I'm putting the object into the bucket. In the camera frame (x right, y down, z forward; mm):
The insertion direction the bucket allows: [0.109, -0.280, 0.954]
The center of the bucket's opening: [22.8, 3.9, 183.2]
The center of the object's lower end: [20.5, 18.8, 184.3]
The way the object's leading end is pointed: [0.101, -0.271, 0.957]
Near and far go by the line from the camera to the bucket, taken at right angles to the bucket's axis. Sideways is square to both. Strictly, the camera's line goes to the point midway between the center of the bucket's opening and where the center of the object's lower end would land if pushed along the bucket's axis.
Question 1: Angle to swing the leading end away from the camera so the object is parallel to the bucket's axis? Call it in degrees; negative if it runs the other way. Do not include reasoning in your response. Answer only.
-1
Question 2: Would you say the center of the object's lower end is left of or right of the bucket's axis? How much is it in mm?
2.6 mm left
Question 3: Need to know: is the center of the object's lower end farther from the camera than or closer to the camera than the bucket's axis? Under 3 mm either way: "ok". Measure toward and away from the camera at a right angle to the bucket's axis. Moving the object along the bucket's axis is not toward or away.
farther
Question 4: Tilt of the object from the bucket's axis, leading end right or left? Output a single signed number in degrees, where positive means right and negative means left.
0
